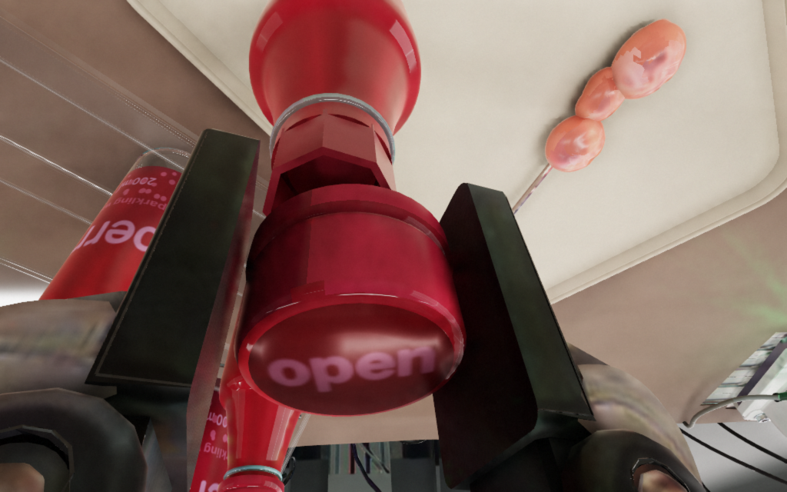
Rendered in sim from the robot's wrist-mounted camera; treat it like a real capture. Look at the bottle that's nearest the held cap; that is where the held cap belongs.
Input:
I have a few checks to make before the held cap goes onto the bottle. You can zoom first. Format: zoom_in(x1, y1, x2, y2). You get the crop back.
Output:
zoom_in(180, 20, 550, 390)
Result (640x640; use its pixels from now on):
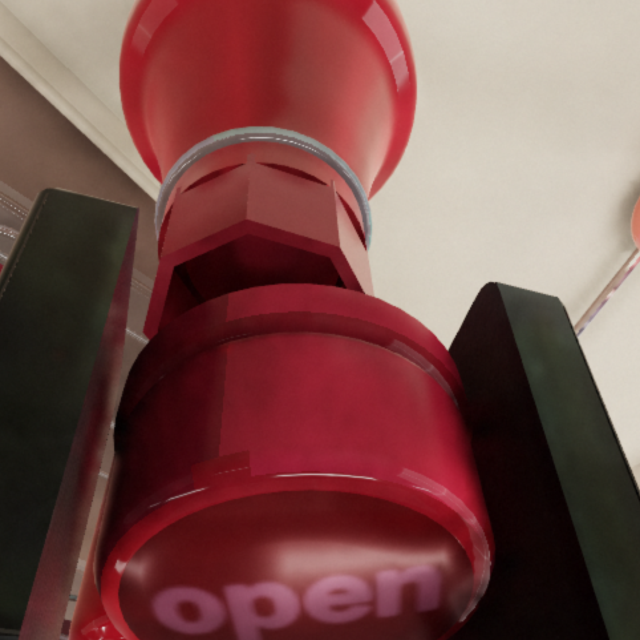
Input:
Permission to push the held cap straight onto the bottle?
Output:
No. Move the held cap 3.5 mm left and 1.5 mm farther from the camera. Then push it straight on.
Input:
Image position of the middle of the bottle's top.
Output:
x=260, y=324
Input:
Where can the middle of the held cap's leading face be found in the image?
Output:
x=296, y=423
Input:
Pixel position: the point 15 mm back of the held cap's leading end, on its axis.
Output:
x=300, y=572
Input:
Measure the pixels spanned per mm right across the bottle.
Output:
9.8
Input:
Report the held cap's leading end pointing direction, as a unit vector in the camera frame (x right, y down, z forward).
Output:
[-0.09, -0.68, 0.73]
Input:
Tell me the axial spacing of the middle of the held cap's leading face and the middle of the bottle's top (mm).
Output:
16.3 mm
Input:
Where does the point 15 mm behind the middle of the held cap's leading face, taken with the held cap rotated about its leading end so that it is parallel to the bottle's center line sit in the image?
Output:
x=299, y=570
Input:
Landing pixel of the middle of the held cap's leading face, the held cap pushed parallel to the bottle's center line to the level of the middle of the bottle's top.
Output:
x=295, y=313
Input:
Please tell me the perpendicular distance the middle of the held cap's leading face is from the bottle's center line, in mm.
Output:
3.8 mm
